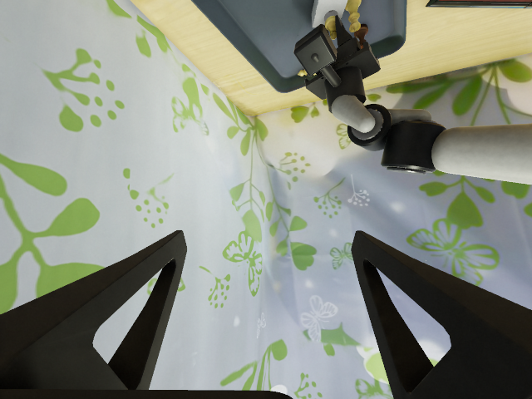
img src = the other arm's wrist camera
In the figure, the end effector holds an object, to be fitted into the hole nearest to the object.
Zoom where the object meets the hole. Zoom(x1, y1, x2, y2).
zoom(280, 0, 380, 100)
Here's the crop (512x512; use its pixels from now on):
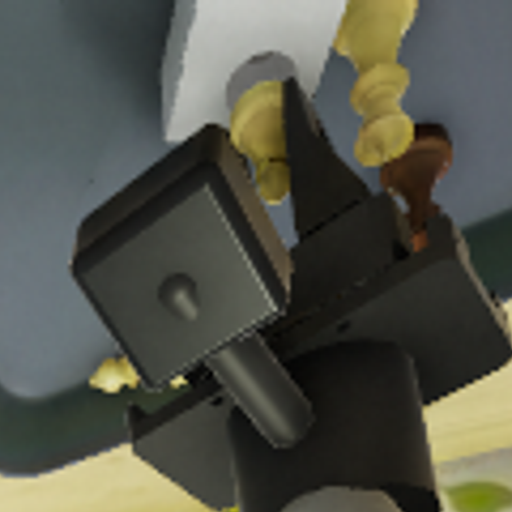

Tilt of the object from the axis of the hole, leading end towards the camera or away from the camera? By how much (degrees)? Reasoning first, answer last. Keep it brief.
If it were straight, the object would be seen about 46° from end-on
It's seen about 44° from end-on
Its rear end leans 46 - 44 = 2° towards the camera, so its leading end points away from the camera
Final answer: 2° away

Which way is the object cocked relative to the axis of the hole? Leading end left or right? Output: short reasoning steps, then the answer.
Leading end at x=262, y=112
30 mm back along its center line: x=276, y=189
If it were straight, that would be at x=267, y=195
The difference has a component of 9.2 px right
At about 3.39 px/mm, that's 9.2 / 3.39 = 2.7 mm
Its rear end leans asin(2.7 / 30) = 5° that way, so its leading end points left
Final answer: left

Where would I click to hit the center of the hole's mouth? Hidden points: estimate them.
x=260, y=86

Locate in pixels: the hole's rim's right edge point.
x=297, y=74

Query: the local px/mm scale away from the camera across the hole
2.7

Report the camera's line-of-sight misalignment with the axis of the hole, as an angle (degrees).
45

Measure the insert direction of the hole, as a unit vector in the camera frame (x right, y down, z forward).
[-0.02, -0.99, 0.13]

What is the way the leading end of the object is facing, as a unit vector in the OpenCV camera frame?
[-0.10, -0.98, 0.19]

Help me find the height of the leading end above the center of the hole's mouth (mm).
10.0

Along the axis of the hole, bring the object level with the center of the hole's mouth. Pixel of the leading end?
x=260, y=85

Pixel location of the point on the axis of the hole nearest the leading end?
x=262, y=113
